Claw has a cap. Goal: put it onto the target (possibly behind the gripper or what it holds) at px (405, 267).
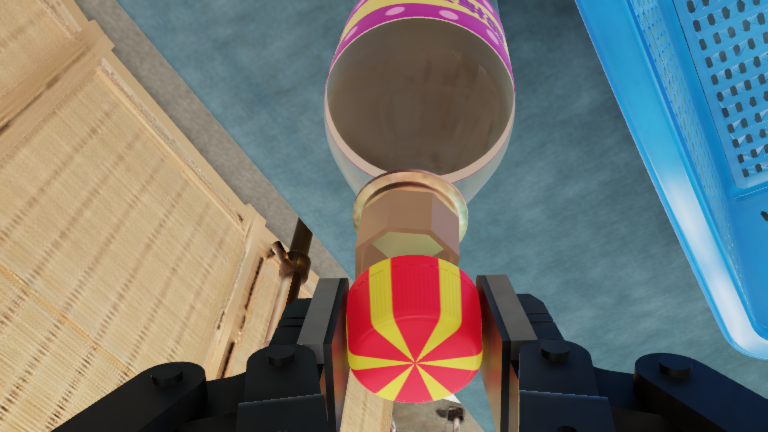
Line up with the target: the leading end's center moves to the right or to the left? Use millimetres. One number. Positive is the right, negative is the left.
-2.3

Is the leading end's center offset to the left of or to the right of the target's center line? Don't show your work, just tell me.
Right

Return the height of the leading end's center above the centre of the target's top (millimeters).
5.1

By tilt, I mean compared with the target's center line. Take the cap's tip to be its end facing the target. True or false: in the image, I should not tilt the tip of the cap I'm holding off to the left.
True

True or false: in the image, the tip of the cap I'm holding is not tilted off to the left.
False

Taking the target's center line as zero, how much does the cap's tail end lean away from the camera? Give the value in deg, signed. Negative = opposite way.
-3

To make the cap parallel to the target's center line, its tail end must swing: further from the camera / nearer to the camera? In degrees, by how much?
3° further

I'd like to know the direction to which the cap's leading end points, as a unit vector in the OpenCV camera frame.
[0.01, -0.58, 0.81]

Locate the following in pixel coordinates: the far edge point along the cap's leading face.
[409, 351]

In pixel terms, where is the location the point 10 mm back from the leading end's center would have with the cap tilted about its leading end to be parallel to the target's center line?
[410, 337]

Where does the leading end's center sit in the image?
[412, 305]

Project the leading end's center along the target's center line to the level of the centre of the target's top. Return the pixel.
[413, 290]

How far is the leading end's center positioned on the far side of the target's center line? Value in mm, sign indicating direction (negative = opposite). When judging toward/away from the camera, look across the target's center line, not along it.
+7.3

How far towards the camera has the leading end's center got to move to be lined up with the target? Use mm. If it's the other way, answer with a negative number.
+7.3

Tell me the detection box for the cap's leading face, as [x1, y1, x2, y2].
[346, 254, 478, 351]

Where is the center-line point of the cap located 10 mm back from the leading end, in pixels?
[414, 336]
